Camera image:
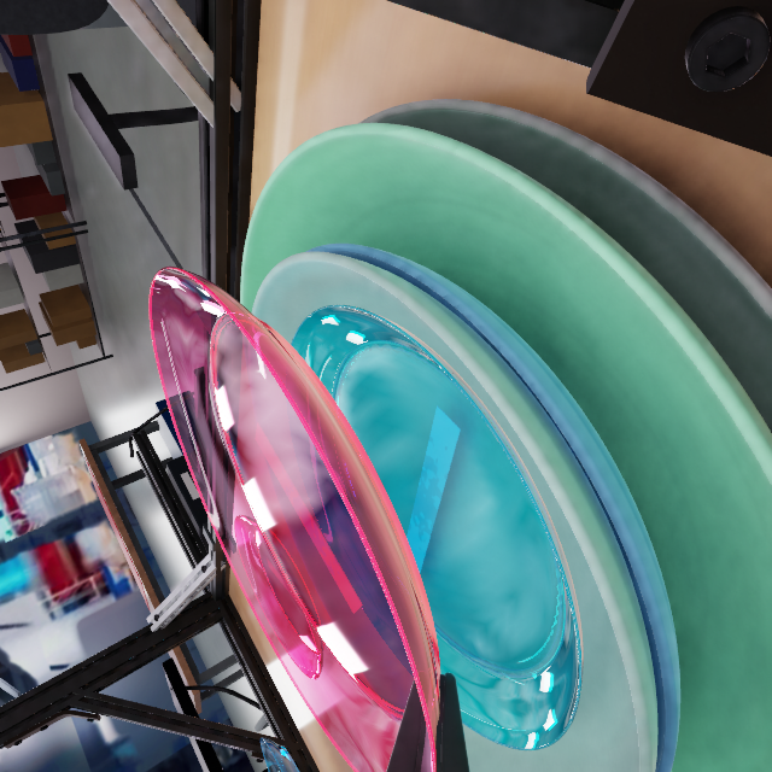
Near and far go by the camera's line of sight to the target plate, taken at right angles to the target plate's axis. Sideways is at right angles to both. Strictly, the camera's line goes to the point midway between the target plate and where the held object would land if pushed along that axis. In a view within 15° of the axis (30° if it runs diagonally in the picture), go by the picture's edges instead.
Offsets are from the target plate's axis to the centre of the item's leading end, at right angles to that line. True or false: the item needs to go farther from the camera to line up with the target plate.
True
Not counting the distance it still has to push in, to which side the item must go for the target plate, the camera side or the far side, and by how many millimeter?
To the far side, 18 mm.
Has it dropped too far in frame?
No
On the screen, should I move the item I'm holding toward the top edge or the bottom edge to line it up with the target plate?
bottom
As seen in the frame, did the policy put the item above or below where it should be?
Above
